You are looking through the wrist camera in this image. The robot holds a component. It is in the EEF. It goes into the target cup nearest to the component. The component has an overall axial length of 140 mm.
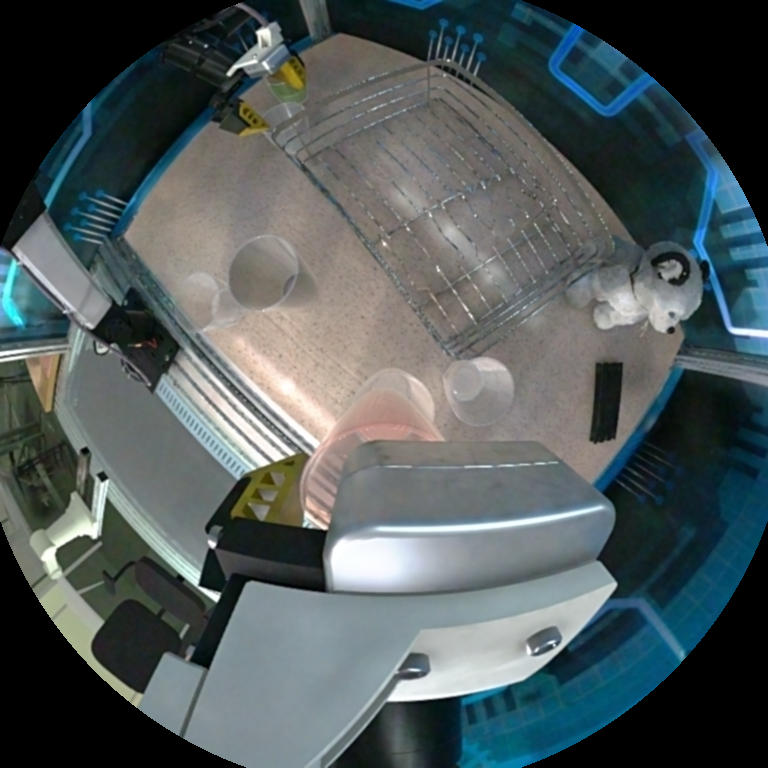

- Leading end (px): (383, 418)
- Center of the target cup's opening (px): (392, 414)
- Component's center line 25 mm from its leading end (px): (383, 426)
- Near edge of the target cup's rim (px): (392, 374)

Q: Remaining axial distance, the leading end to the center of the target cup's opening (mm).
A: Can't tell exactly at this size: roughly 0 to 24 mm. A closer look would help.
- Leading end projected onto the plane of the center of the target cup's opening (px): (383, 415)
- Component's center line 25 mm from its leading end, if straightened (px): (383, 426)

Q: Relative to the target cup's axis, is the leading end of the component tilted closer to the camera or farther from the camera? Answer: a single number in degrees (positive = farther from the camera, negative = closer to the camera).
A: -1

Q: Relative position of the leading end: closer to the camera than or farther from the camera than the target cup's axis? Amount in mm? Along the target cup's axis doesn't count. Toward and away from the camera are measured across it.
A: 1.3 mm farther
